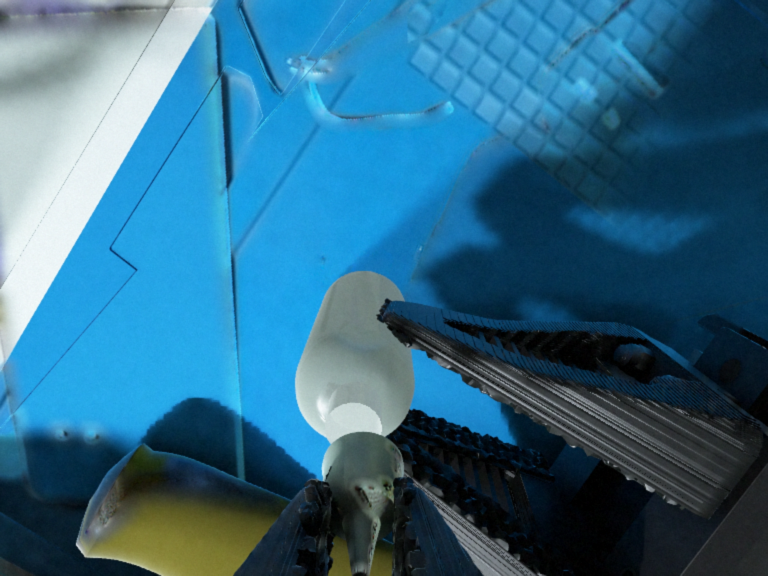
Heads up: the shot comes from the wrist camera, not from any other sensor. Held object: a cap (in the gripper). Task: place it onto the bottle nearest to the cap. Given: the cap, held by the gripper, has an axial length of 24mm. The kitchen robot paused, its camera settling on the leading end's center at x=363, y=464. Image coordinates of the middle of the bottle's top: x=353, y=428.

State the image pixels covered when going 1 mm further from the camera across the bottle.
4.8
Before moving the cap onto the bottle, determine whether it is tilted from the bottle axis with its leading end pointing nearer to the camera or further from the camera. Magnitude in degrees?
nearer, 8°
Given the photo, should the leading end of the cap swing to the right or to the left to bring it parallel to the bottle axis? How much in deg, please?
right, 1°
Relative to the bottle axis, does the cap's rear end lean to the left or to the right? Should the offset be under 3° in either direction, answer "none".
none
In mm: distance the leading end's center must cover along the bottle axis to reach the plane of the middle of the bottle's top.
4.8 mm
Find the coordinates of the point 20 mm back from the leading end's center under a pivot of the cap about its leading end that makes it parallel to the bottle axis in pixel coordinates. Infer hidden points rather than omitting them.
x=358, y=540
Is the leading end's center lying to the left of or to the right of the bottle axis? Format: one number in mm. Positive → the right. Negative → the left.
2.4
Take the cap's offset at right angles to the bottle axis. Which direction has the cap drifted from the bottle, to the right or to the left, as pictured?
It has drifted to the right.
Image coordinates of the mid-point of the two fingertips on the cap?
x=362, y=512
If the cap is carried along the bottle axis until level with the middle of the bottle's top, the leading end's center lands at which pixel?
x=364, y=450
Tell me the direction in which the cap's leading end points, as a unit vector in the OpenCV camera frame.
[-0.01, -0.39, 0.92]
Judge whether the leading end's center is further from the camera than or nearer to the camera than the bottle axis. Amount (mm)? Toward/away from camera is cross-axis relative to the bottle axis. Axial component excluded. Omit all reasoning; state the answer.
further, 4.4 mm
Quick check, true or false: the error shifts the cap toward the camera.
False
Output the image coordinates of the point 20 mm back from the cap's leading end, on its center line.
x=360, y=555
